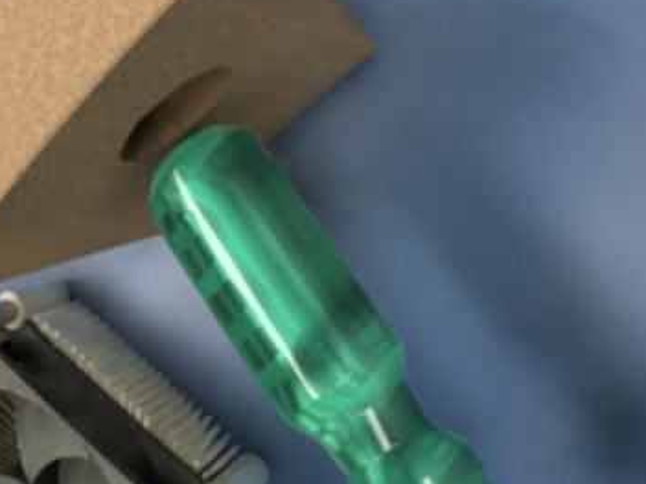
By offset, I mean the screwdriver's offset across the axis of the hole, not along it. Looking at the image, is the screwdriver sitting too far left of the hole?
Yes
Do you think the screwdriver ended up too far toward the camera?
No
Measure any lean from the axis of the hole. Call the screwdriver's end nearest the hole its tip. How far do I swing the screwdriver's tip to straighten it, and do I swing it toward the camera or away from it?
4°, toward the camera
